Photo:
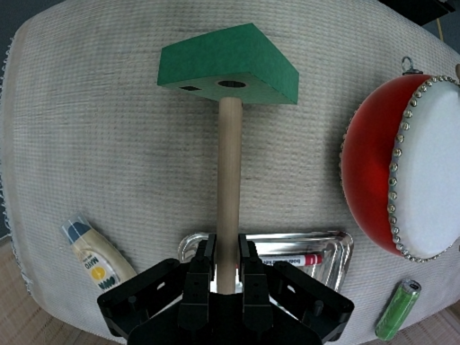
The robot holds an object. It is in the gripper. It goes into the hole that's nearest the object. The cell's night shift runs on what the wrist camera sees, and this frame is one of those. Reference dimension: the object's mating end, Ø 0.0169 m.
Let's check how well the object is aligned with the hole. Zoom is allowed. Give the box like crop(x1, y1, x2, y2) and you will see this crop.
crop(190, 20, 330, 160)
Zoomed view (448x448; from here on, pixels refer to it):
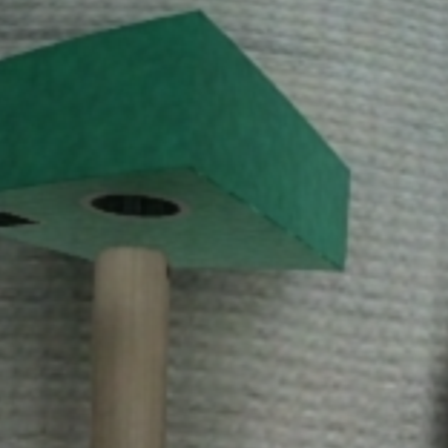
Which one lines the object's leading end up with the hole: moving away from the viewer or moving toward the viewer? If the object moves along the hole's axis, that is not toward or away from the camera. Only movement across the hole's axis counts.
away
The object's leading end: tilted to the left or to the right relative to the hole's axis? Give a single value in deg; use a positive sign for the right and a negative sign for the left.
-3
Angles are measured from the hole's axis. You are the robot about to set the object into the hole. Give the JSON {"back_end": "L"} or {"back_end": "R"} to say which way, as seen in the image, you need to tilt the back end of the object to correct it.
{"back_end": "L"}
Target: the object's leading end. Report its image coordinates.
[132, 251]
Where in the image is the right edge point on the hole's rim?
[180, 210]
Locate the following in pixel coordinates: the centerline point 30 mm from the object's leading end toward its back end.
[129, 383]
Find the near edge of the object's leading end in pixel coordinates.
[133, 244]
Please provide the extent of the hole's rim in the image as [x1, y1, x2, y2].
[90, 194, 180, 217]
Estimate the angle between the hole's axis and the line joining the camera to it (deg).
76 degrees
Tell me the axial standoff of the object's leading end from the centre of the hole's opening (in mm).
12.9 mm
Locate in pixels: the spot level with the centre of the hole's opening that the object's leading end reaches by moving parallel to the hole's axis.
[137, 196]
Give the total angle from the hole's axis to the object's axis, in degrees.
3 degrees
